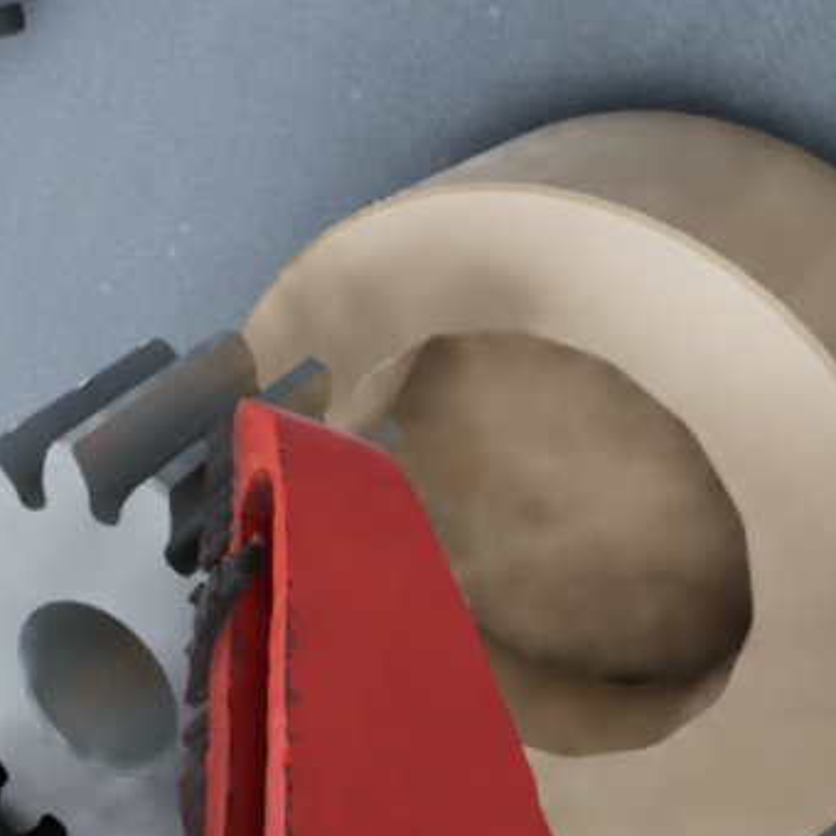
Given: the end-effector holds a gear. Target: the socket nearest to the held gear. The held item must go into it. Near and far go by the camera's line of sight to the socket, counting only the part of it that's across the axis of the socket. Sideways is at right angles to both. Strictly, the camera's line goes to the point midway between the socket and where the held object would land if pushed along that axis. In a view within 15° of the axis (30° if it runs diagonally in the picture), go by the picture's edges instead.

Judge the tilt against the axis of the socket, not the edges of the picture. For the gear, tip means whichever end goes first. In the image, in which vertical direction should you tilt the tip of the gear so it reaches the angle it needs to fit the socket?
Down
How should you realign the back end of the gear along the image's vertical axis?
Tilt it up
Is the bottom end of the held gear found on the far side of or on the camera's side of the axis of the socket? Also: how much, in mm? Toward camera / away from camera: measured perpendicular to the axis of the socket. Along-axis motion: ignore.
9 mm to the far side
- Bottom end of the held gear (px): [255, 544]
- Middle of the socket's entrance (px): [518, 546]
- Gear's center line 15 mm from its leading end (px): [166, 625]
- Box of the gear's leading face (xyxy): [71, 329, 473, 746]
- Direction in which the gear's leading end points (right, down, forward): [0.56, -0.31, 0.77]
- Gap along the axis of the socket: 20 mm
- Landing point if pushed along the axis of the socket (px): [360, 468]
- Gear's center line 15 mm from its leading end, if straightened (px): [159, 613]
